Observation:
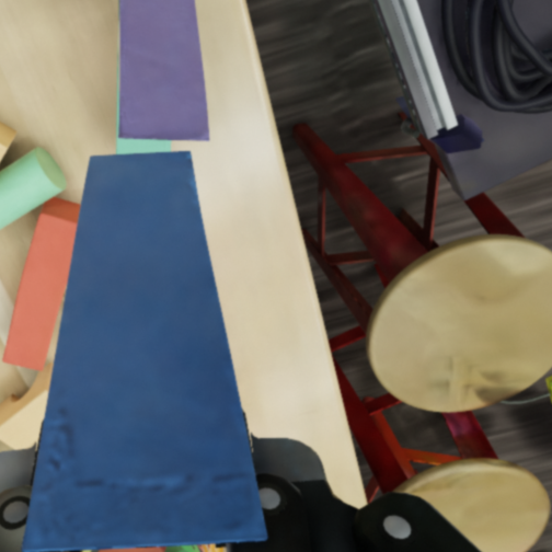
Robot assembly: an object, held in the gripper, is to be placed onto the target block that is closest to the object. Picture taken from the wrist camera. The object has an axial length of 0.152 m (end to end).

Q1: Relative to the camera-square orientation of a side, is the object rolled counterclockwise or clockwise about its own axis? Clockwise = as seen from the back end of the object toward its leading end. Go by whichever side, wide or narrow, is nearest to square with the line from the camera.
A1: Counterclockwise
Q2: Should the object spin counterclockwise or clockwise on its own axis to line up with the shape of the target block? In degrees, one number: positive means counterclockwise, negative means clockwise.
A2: -4
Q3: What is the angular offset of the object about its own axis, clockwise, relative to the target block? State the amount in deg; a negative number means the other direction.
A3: -4
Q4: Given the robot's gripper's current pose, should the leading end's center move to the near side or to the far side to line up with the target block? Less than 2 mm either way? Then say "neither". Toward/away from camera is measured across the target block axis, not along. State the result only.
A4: Far side
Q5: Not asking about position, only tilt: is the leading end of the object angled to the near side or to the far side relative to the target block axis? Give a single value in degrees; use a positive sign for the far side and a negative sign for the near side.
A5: -1
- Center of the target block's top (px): (144, 124)
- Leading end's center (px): (144, 243)
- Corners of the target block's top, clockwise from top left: (116, 56), (176, 59), (169, 185), (115, 184)
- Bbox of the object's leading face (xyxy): [89, 149, 191, 323]
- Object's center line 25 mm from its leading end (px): (144, 277)
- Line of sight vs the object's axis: 29°
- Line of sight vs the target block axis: 17°
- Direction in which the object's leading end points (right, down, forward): [-0.03, -0.48, 0.87]
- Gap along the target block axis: 179.6 mm
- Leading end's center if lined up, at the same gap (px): (145, 261)
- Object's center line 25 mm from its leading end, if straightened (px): (144, 276)
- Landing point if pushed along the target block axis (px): (144, 112)
